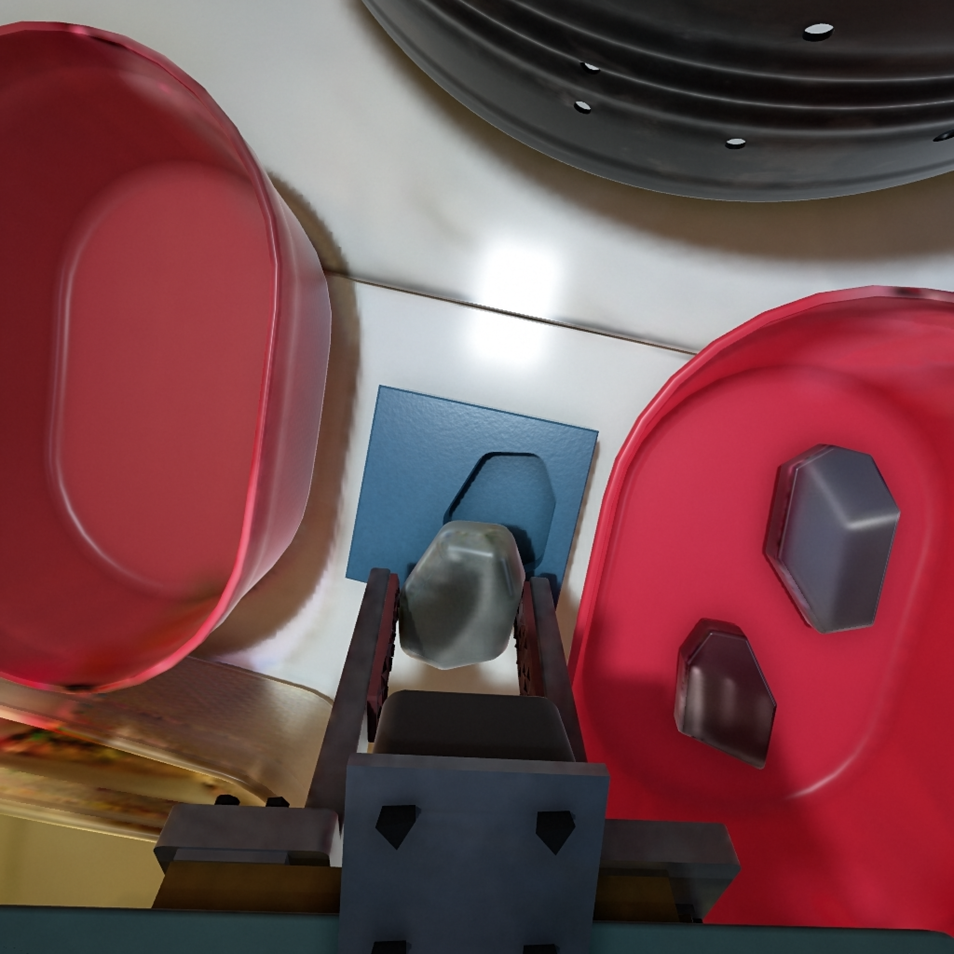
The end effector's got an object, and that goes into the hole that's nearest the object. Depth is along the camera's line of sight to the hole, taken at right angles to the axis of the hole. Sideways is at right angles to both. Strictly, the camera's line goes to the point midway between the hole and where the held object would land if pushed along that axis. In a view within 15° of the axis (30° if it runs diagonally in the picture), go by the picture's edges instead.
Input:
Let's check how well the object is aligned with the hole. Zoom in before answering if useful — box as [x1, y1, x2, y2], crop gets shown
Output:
[340, 430, 730, 820]
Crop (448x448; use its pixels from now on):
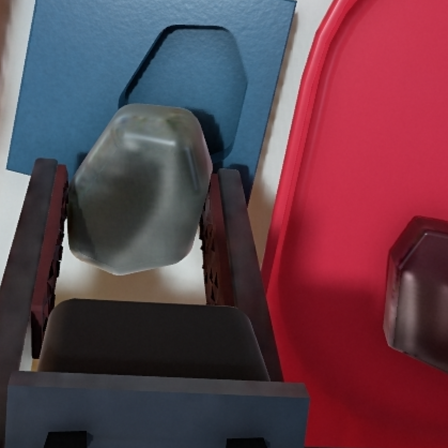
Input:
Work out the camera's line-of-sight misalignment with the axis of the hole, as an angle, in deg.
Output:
12.9°
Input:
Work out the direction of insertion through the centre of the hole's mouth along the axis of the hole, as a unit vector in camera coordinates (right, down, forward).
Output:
[0.14, -0.12, 0.98]
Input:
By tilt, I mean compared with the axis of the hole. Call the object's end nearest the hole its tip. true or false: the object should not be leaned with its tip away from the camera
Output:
false
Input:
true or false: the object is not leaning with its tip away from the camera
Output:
true
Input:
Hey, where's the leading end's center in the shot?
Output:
(144, 171)
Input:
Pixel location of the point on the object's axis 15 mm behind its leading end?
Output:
(130, 202)
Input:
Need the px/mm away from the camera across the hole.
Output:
3.5
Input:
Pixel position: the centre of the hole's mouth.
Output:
(180, 101)
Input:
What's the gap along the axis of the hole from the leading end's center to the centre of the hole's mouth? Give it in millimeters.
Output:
Unclear from nearly end-on: roughly 1 to 20 mm. A look from the side would settle it.
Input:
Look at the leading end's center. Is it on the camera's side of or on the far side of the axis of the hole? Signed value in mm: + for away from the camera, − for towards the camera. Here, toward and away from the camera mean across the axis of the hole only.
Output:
17.4
